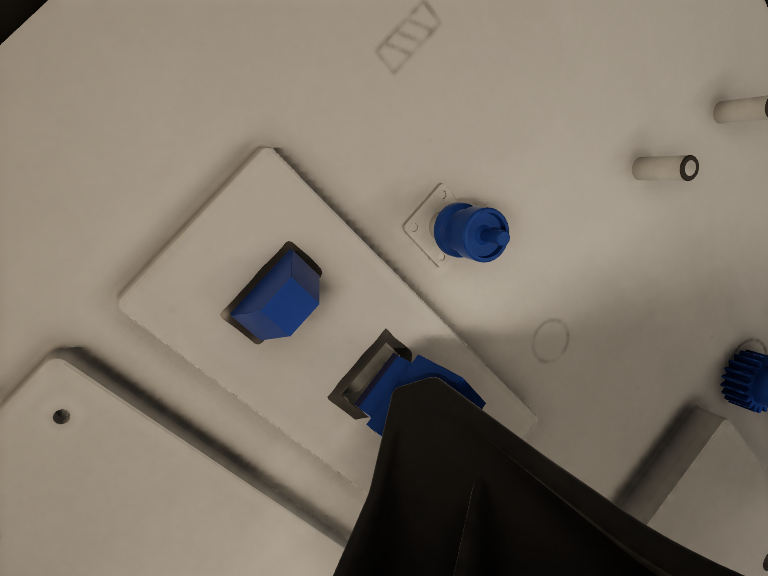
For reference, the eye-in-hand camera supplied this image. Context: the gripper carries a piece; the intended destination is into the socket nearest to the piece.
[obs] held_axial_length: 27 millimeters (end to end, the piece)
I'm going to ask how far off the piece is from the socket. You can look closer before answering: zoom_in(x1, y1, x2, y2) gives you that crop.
zoom_in(270, 320, 420, 470)
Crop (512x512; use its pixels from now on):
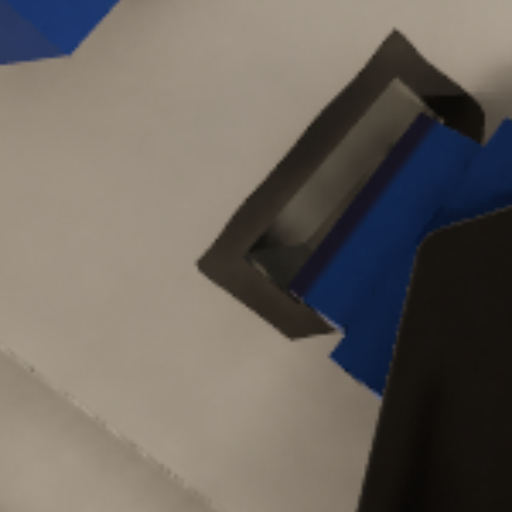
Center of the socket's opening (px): (361, 202)
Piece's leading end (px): (382, 224)
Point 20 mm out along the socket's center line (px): (469, 294)
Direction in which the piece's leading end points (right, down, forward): [-0.57, -0.22, 0.79]
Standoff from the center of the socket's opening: 0.005 m
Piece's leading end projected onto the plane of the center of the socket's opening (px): (359, 205)
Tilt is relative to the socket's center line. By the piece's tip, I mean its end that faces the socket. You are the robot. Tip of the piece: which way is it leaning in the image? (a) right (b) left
b
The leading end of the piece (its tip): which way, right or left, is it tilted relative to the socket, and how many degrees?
Left, 11.6°
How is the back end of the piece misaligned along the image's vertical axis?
Tilted down
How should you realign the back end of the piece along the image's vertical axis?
Tilt it up
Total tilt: 12.2°
